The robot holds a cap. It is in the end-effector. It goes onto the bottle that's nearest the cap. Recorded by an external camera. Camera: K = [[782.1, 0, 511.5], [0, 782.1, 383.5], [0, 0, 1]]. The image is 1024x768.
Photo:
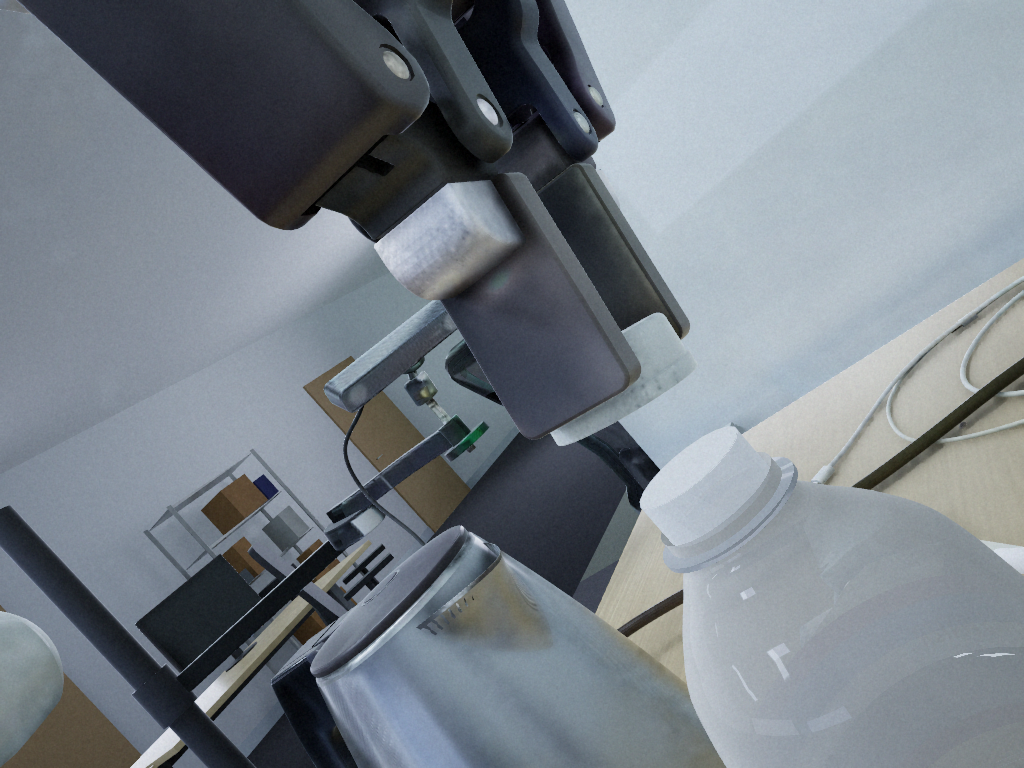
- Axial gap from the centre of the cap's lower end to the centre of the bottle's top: 16.0 mm
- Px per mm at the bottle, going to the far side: 1.5
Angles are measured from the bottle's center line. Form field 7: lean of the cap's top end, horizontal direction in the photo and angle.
Right, 10°
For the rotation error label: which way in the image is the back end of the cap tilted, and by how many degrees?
Right, 10°
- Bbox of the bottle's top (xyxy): [639, 426, 737, 508]
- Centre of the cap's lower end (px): (627, 405)
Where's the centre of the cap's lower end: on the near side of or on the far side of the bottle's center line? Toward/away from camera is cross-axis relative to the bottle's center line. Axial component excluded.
Near side
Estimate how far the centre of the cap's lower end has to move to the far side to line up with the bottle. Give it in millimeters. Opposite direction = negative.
2.8
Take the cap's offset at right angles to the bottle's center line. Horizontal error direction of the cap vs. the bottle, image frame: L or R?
L
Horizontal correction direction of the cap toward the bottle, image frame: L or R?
R
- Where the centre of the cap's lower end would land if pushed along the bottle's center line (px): (686, 472)
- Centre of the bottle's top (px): (686, 466)
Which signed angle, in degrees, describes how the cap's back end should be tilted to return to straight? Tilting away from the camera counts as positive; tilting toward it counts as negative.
-3°
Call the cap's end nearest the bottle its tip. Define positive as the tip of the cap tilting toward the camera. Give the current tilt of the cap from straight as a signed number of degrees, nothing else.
3
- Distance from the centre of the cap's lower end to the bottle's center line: 3.0 mm
